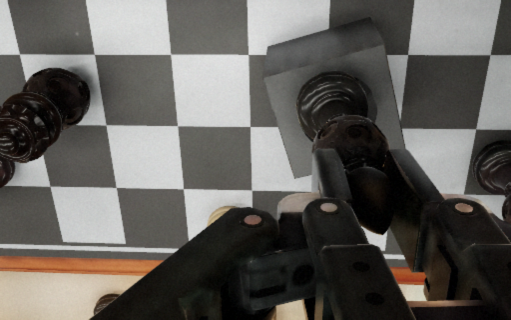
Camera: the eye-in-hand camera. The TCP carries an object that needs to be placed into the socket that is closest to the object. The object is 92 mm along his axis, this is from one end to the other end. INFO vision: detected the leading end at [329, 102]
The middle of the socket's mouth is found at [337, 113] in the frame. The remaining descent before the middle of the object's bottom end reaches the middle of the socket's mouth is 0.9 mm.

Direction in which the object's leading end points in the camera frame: [-0.03, -0.49, 0.87]
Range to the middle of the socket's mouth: 22.9 cm
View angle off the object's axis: 25°
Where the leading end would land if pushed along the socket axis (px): [329, 101]

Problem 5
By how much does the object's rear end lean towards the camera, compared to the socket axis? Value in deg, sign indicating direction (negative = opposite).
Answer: -3

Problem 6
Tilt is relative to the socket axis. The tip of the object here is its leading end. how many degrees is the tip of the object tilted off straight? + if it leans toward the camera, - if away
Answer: +3°

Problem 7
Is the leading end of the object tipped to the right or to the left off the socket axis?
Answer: Left

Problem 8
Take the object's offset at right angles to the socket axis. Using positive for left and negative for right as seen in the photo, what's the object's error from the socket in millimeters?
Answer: +3 mm

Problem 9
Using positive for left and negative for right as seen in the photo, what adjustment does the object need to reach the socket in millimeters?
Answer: -3 mm

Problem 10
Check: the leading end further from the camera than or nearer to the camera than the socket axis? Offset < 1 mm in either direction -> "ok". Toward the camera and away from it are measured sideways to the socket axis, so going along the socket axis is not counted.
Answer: Nearer

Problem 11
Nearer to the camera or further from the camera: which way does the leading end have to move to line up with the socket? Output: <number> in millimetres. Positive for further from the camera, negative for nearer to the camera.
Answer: 6
